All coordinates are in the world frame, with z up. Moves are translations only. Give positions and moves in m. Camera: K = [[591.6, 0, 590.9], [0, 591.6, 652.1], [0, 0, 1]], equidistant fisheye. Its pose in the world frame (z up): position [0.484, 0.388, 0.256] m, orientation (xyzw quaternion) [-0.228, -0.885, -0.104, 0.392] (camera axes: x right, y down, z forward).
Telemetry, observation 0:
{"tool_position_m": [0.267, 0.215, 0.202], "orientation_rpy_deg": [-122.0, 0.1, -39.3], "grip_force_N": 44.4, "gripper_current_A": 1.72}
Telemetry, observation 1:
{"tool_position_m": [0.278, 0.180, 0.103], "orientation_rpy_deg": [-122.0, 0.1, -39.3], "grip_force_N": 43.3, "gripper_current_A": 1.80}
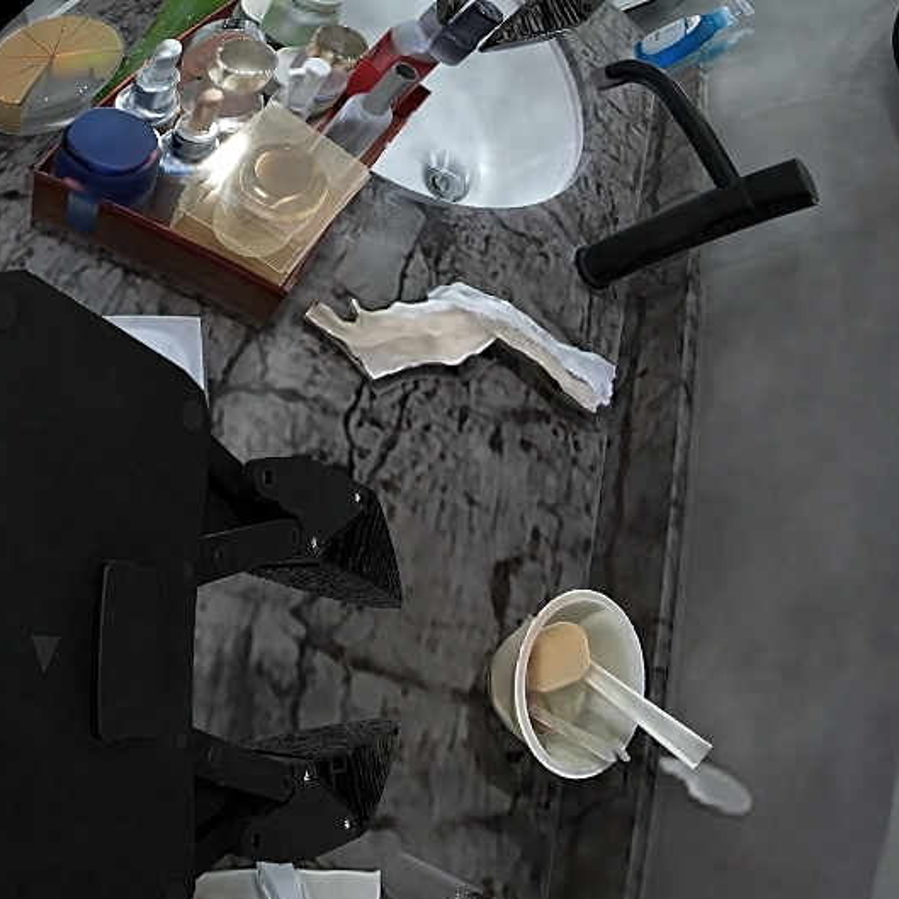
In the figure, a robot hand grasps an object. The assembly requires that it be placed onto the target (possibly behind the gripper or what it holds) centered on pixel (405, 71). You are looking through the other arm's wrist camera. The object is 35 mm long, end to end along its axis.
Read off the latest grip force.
43.3 N
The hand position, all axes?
[0.278, 0.180, 0.103]
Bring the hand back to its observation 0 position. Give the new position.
[0.267, 0.215, 0.202]
